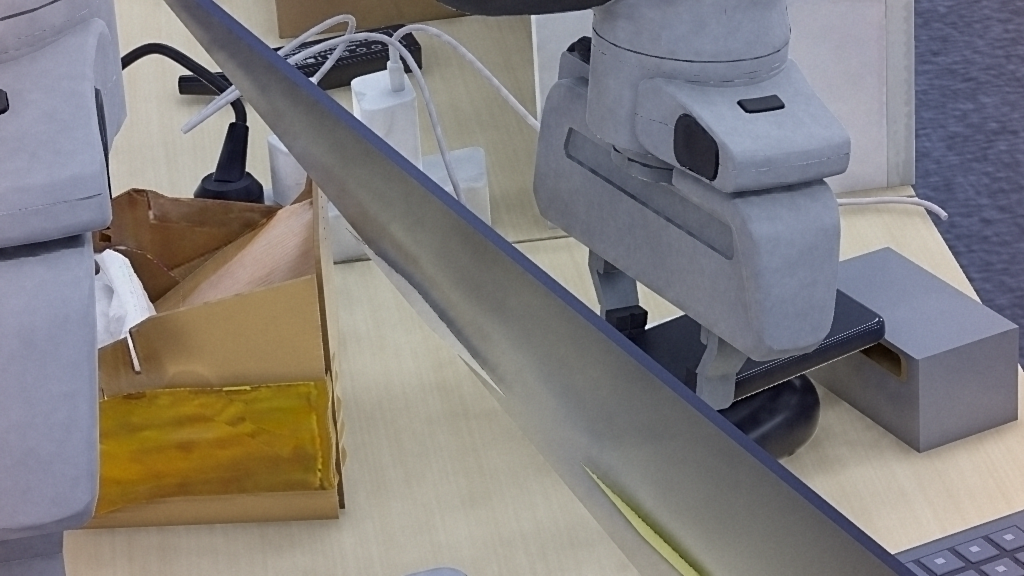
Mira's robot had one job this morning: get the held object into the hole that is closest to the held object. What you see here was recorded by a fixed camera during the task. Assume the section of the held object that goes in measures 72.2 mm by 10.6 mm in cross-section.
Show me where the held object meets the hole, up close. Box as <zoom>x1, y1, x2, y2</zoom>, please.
<zoom>590, 100, 980, 490</zoom>
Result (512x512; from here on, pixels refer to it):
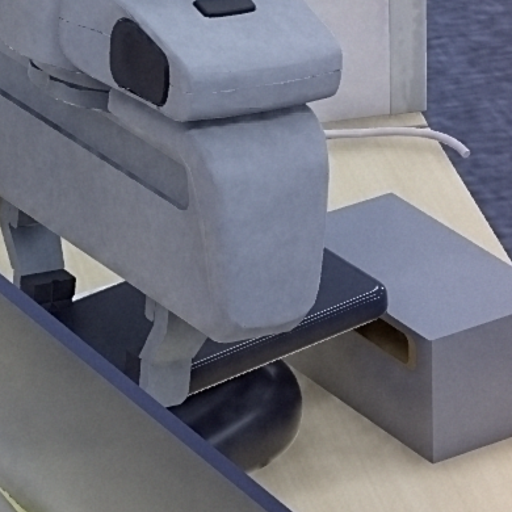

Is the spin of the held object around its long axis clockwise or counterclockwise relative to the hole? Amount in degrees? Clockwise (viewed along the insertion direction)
Clockwise, 0.5°

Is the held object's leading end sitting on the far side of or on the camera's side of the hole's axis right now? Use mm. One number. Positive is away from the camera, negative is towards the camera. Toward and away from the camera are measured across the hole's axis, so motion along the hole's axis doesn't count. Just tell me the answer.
-8.4

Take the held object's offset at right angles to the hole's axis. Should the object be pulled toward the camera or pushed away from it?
pushed

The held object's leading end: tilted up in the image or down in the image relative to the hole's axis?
Up

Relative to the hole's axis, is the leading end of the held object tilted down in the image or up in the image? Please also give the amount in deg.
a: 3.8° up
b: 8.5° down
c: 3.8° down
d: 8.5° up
a

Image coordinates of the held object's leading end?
[339, 263]

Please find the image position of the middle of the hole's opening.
[350, 313]

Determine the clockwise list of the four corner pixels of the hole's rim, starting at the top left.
[294, 261], [408, 336], [409, 366], [295, 290]

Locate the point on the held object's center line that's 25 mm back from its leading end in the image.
[282, 286]

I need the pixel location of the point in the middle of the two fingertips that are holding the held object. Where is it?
[97, 361]

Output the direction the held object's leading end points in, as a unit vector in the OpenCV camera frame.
[0.86, -0.33, 0.40]

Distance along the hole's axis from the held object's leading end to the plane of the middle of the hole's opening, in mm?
2.8 mm

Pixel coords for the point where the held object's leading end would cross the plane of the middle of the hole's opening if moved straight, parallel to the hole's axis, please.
[345, 261]

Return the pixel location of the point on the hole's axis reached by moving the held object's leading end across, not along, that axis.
[344, 315]

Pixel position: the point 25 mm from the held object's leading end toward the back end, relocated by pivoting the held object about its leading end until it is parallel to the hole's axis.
[281, 281]
